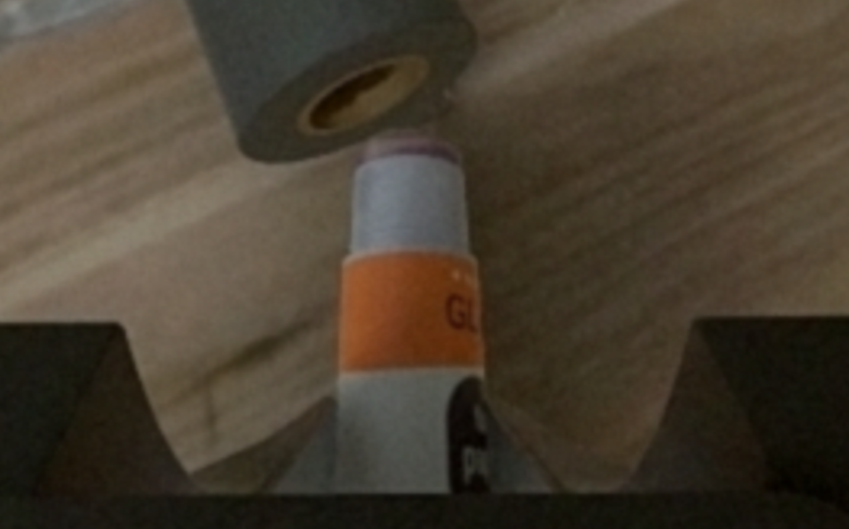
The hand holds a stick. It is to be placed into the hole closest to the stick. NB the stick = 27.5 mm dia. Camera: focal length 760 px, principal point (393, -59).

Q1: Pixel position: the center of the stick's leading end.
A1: (407, 151)
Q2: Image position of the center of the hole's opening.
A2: (364, 97)
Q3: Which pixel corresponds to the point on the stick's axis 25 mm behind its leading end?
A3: (409, 267)
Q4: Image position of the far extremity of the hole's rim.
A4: (373, 114)
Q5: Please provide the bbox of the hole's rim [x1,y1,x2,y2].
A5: [308, 63, 418, 129]
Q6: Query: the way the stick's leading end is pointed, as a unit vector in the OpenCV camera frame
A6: [0.00, -0.79, 0.61]
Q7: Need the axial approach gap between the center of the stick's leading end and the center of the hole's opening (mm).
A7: 16.2
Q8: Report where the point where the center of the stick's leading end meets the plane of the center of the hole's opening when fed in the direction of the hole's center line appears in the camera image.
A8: (377, 89)
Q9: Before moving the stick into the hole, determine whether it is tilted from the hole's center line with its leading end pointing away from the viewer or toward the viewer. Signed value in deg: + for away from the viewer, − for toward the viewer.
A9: 9
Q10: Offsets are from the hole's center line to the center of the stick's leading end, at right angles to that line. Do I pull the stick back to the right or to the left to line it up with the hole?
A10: left
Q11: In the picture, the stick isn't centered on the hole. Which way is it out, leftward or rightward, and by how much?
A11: Rightward, 3.6 mm
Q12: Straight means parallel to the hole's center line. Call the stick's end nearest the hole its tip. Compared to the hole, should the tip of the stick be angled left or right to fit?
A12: Left.
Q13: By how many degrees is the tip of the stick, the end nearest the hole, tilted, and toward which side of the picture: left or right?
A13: 24° to the right
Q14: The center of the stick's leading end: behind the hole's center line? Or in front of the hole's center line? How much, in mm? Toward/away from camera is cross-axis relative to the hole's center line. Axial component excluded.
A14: 0.3 mm in front
